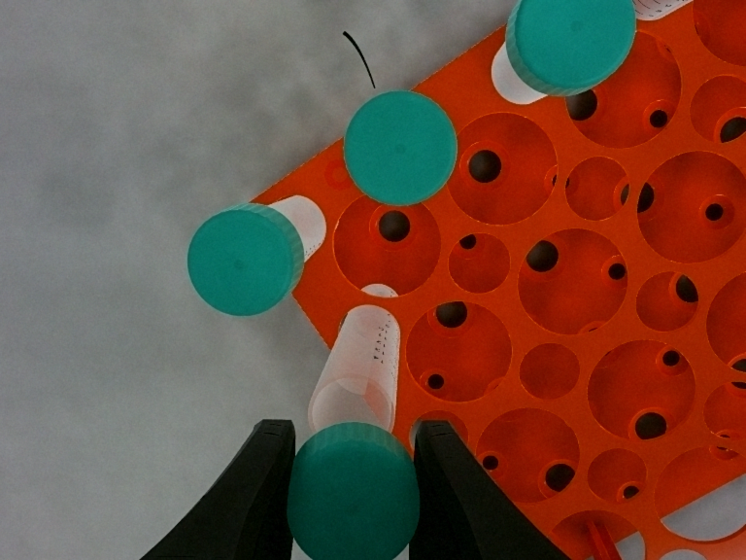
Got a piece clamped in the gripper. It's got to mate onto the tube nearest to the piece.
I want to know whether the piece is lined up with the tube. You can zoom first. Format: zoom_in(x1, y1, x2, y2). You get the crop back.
zoom_in(210, 260, 510, 560)
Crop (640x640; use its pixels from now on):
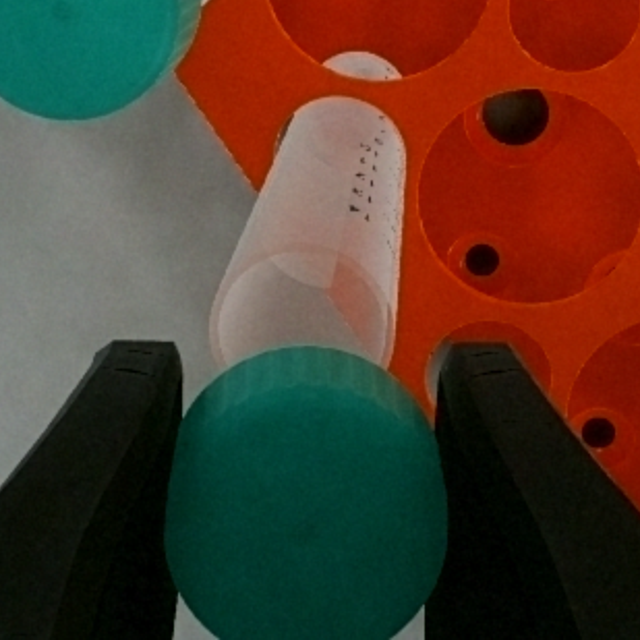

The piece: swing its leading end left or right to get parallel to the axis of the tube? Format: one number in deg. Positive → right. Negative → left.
5

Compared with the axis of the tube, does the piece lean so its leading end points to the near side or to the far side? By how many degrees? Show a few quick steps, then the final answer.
If it were straight, the piece would be seen about 28° from end-on
It's seen about 19° from end-on
Its back end leans 28 - 19 = 9° to the near side, so its leading end points to the far side
=> Far side, 9 degrees

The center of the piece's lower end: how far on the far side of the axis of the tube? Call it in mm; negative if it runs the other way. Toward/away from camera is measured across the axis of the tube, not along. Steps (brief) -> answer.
Leading end at (304, 480), tube at (301, 332)
Gap along the axis ≈ 20.1 mm
Pushed straight on, it lands at (327, 375)
Its miss has a component of 34.5 px to the far side
Scale that way ≈ 10.42 px/mm
Offset = 34.5 / 10.42 = 3.3 mm
=> 3.3

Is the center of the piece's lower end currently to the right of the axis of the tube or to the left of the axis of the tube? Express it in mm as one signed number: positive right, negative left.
3.2

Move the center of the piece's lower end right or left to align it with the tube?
Left

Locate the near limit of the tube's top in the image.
(322, 245)

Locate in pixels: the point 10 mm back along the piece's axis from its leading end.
(306, 528)

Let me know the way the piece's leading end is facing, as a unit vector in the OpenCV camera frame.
[-0.04, -0.04, 1.00]

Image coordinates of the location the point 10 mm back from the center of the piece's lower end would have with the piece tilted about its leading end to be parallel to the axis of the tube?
(290, 547)

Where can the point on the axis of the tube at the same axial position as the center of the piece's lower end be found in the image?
(273, 431)
